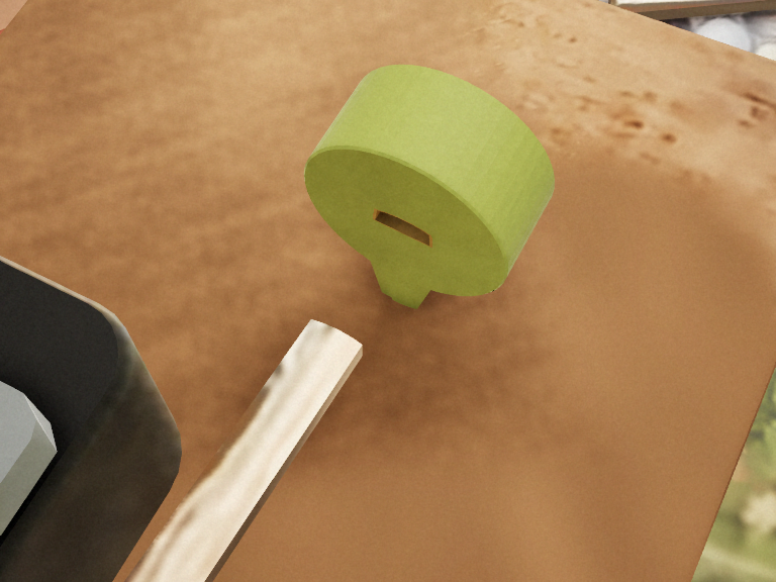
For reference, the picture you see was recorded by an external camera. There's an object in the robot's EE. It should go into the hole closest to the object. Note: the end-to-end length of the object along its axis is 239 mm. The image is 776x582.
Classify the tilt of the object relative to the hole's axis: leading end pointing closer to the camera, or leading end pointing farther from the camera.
Farther
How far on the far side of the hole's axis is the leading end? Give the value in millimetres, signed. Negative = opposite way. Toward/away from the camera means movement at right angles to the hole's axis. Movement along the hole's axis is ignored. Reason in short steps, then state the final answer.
Leading end at [336, 335], hole at [402, 226]
Gap along the axis ≈ 29.9 mm
Pushed straight in, it lands at [403, 226]
Its miss has a component of 0.2 px closer to the camera
Scale that way ≈ 2.02 px/mm
Offset = 0.2 / 2.02 = 0.1 mm
Answer: -0.1
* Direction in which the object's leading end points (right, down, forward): [0.46, -0.69, 0.56]
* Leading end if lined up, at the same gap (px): [335, 335]
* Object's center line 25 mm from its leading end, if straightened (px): [275, 435]
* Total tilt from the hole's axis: 11°
